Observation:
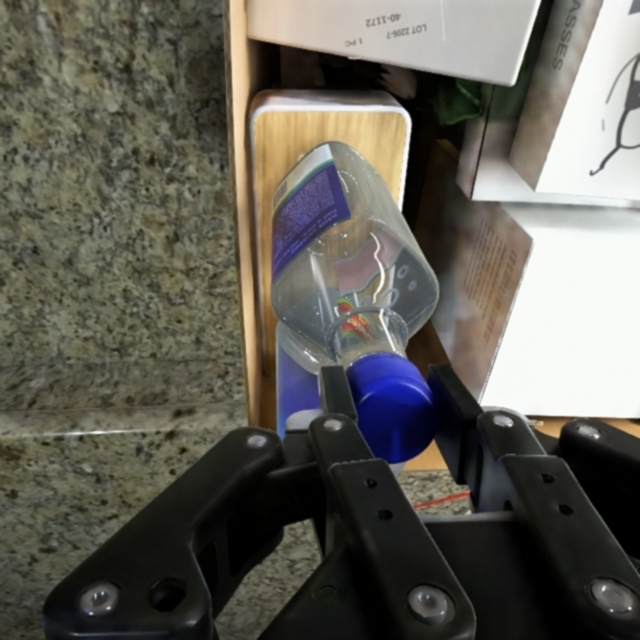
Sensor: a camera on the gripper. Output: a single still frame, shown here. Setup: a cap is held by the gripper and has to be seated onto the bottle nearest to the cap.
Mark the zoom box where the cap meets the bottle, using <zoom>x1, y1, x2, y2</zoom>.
<zoom>300, 310, 460, 470</zoom>
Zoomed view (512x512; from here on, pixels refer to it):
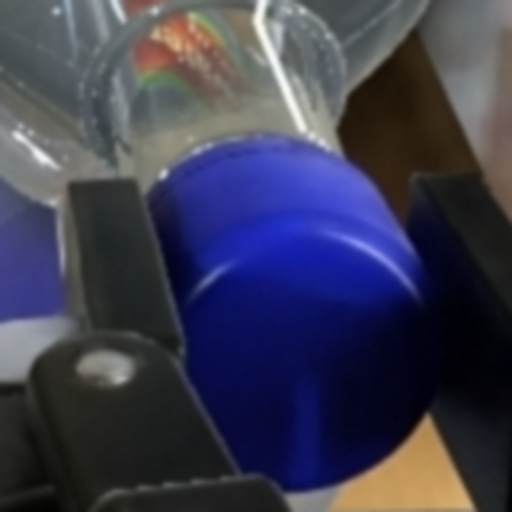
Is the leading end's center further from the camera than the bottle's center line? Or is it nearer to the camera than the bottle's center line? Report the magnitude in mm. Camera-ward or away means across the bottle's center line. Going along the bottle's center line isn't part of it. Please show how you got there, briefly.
Leading end at (257, 269), bottle at (241, 213)
Gap along the axis ≈ 7.3 mm
Pushed straight on, it lands at (246, 224)
Its miss has a component of 11.6 px further from the camera
Scale that way ≈ 6.78 px/mm
Offset = 11.6 / 6.78 = 1.7 mm
Final answer: 1.7 mm further
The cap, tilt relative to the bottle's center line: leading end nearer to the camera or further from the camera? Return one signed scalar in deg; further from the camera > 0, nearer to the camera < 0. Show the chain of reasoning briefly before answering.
Leading end at (257, 269)
20 mm back along its center line: (294, 358)
If it were straight, that would be at (293, 410)
The difference has a component of 42.7 px nearer to the camera
At about 7.17 px/mm, that's 42.7 / 7.17 = 6.0 mm
Its back end leans asin(6.0 / 20) = 17° that way, so its leading end points further from the camera
Final answer: 17
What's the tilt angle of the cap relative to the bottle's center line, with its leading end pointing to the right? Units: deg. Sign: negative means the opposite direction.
-4
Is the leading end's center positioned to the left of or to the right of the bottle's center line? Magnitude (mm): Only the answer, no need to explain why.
0.2 mm right
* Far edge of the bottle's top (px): (262, 294)
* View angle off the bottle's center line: 42°
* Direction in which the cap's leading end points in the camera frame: [-0.06, -0.29, 0.96]
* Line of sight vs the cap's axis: 27°
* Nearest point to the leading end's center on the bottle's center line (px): (253, 258)
